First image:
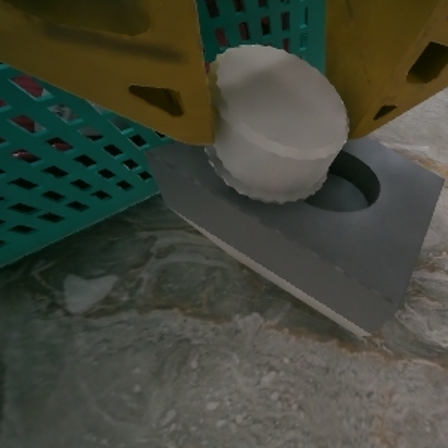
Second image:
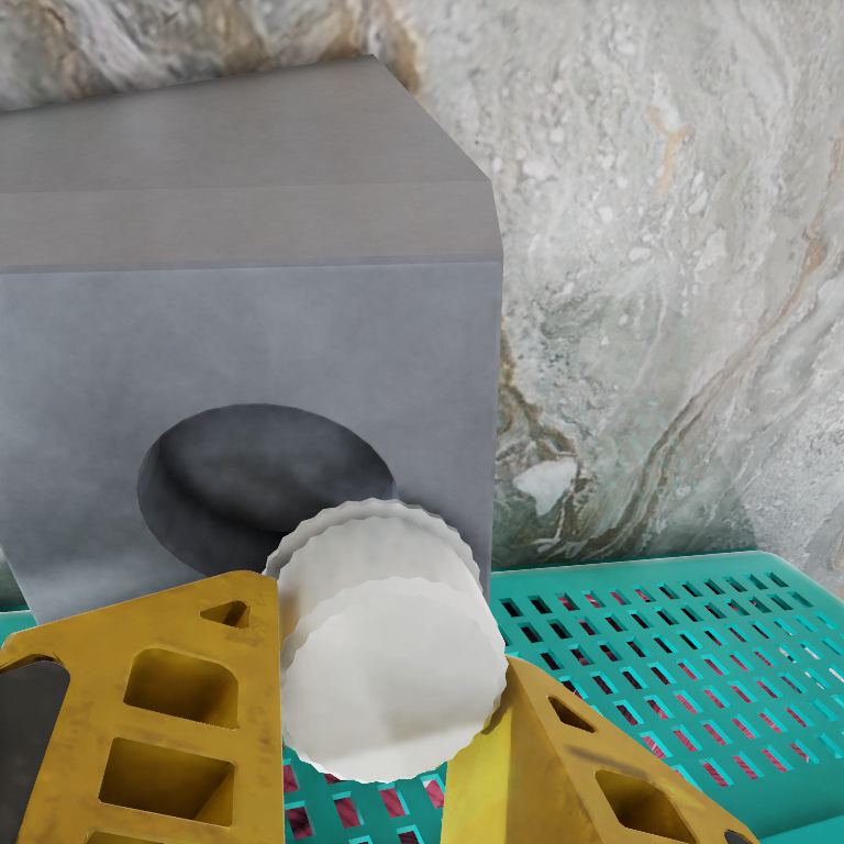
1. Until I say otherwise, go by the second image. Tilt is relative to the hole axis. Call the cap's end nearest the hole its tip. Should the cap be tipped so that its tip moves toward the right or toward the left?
Its tip should move toward the right.

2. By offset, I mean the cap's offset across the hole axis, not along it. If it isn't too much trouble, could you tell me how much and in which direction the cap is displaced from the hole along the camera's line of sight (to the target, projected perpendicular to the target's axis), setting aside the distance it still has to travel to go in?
10.9 mm away from the camera

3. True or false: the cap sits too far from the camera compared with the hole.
True

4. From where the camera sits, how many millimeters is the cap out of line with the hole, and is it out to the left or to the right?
15.5 mm, to the right

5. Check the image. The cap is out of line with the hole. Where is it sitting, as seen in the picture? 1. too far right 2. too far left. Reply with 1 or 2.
1

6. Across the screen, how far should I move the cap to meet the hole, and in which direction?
15.5 mm to the left

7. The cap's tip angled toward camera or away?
away

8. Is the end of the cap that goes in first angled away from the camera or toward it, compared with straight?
away
